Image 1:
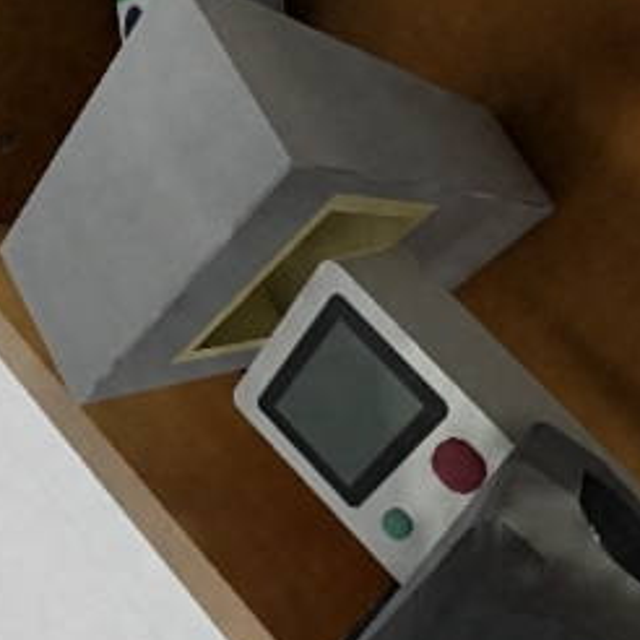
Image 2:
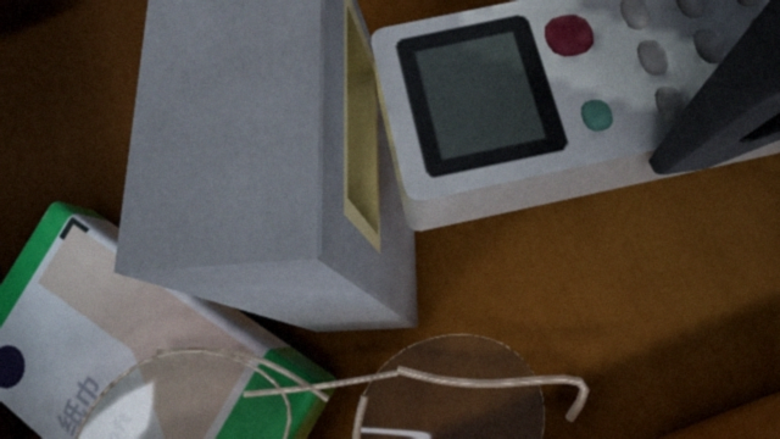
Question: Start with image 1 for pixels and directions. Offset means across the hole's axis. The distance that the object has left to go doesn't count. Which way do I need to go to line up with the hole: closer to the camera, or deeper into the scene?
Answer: Closer to the camera.
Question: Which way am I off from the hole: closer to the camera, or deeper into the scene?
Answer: Deeper into the scene.
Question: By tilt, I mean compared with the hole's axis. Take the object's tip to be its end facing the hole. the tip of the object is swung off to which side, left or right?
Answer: left
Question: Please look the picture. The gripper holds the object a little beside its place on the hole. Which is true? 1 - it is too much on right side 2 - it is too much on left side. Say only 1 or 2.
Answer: 2
